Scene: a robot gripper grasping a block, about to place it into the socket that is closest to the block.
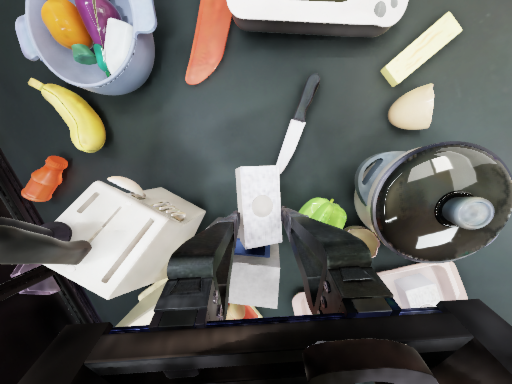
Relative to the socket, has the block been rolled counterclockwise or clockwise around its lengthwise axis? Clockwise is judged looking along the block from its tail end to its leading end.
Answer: Counterclockwise
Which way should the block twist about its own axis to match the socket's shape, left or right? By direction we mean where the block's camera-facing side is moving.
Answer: Left
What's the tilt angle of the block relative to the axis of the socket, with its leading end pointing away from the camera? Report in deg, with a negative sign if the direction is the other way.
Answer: -5
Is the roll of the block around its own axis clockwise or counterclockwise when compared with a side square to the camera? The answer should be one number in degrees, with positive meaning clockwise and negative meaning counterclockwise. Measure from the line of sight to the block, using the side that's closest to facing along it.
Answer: -18
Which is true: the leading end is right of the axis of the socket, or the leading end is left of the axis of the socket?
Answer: Right
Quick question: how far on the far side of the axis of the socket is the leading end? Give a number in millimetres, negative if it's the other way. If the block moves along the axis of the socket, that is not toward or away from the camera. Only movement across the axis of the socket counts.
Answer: -2.1
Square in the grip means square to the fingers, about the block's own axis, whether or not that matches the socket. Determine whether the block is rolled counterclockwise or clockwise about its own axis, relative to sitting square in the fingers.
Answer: Counterclockwise
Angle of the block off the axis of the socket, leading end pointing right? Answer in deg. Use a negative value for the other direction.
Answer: 6
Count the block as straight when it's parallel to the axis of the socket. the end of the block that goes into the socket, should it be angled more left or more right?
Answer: left
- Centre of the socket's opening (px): (243, 246)
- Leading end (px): (260, 242)
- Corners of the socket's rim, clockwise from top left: (226, 238), (265, 241), (264, 255), (218, 251)
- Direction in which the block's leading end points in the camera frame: [0.06, 1.00, 0.08]
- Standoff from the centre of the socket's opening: 6.1 mm
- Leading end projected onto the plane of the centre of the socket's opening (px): (260, 248)
